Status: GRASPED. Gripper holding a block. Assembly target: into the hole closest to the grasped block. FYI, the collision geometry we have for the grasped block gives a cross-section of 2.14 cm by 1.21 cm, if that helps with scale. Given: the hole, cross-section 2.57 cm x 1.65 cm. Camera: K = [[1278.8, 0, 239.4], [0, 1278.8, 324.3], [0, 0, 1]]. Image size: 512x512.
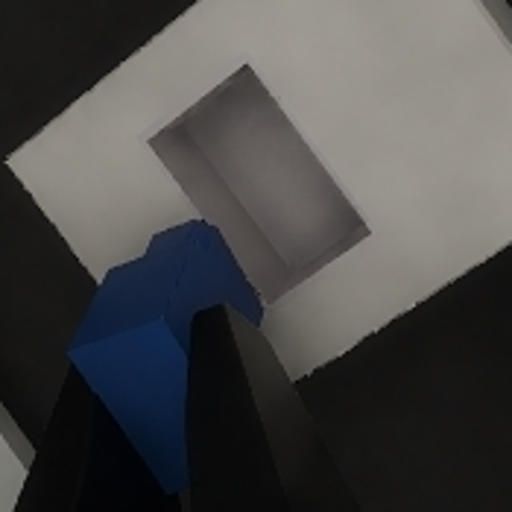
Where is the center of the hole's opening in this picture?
[258, 187]

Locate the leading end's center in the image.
[213, 278]

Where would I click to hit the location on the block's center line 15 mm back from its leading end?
[187, 348]

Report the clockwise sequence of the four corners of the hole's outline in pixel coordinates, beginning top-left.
[146, 141], [247, 61], [372, 233], [268, 305]

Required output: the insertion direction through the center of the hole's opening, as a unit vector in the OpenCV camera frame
[0.23, -0.29, 0.93]

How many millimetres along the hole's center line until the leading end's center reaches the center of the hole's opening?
4.1 mm

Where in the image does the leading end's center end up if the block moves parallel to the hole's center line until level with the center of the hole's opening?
[221, 270]

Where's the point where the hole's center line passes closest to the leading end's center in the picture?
[250, 193]

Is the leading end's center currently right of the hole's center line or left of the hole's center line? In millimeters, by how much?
4.7 mm left

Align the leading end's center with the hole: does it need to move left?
no

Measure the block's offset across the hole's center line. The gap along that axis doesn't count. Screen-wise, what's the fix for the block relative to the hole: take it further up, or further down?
Take it further up on the screen.

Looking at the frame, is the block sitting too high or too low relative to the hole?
Too low

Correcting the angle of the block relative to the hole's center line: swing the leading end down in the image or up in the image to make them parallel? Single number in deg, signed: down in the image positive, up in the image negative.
17

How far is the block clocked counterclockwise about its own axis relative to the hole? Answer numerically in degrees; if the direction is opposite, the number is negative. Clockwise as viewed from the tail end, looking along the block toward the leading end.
-14

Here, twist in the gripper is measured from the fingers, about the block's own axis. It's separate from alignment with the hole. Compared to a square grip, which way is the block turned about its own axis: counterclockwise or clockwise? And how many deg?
1° clockwise

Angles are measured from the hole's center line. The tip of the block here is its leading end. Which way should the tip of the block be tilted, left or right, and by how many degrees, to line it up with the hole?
Right, 2 degrees

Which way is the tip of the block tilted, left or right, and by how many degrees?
Left, 2 degrees

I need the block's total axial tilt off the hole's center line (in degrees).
17
